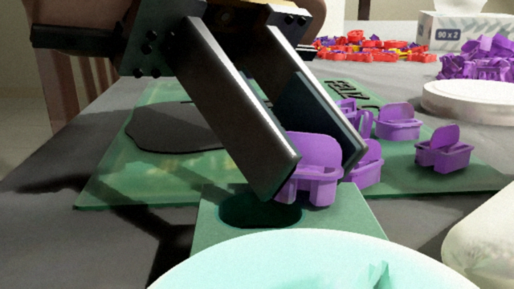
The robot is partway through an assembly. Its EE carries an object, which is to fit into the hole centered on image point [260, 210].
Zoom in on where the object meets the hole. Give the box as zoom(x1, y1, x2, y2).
zoom(160, 19, 430, 289)
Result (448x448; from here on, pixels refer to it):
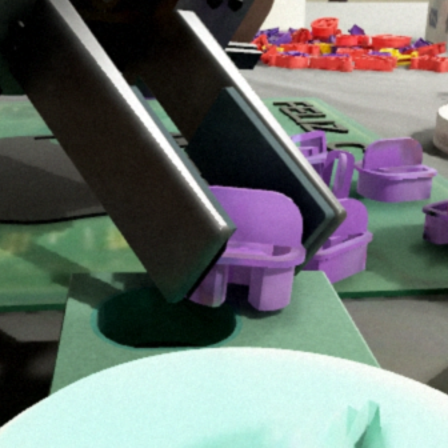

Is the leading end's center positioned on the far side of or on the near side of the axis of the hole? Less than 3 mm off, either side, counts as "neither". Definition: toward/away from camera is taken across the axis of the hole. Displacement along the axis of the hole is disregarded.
far side

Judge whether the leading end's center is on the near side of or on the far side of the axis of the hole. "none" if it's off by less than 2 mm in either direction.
far side

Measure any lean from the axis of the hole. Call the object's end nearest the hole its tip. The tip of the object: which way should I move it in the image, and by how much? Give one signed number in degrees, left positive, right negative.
-4.8°

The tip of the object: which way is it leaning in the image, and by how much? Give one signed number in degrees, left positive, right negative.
4.8°

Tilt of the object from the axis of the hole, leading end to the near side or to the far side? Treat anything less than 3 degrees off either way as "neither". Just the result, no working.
near side

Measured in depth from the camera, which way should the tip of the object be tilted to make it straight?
Away from the camera

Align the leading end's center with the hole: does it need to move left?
yes
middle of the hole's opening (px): [166, 316]
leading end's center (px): [232, 290]
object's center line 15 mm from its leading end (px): [240, 225]
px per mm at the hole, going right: 4.7
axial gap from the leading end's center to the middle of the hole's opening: 2 mm
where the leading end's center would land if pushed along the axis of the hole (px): [232, 297]
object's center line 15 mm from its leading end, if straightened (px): [235, 227]
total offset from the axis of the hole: 18 mm
